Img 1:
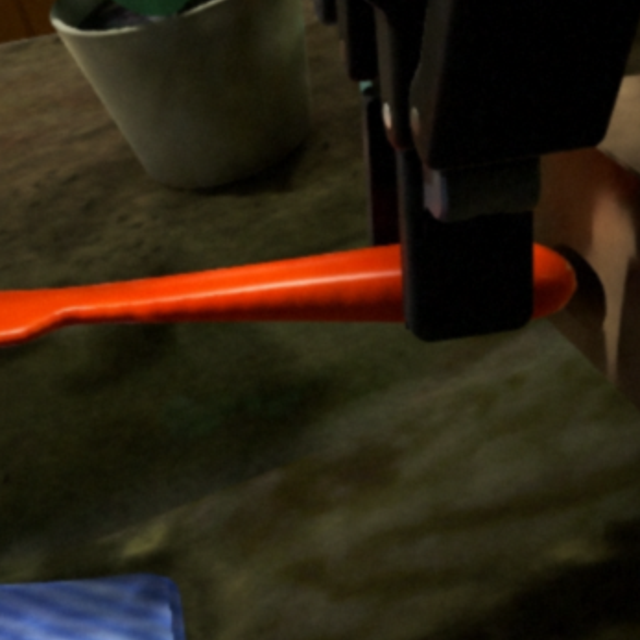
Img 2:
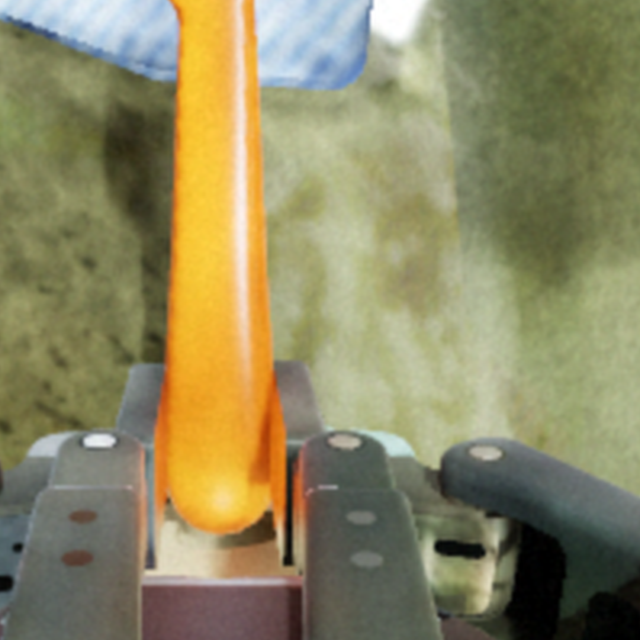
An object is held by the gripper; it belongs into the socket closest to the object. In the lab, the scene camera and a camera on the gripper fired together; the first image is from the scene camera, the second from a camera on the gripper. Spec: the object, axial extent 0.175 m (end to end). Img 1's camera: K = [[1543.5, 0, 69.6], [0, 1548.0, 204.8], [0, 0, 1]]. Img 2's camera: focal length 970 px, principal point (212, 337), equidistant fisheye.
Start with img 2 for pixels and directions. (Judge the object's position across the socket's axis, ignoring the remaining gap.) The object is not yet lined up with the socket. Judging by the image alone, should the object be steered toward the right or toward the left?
Toward the right

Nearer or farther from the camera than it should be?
nearer

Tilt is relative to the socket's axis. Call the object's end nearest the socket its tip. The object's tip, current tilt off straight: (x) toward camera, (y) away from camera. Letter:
y

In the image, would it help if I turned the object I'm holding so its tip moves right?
Yes

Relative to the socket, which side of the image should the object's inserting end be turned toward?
Right

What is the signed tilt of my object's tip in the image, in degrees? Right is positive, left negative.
-5°
